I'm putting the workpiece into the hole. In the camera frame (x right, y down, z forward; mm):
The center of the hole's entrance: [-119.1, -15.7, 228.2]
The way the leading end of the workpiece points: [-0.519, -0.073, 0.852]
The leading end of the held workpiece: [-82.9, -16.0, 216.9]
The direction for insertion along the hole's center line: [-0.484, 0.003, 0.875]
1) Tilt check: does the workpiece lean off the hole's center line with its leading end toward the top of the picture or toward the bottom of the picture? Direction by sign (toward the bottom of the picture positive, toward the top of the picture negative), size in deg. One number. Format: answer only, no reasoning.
-4.3

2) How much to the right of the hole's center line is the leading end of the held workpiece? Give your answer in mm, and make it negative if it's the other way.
26.1

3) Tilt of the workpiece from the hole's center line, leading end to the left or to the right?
Left
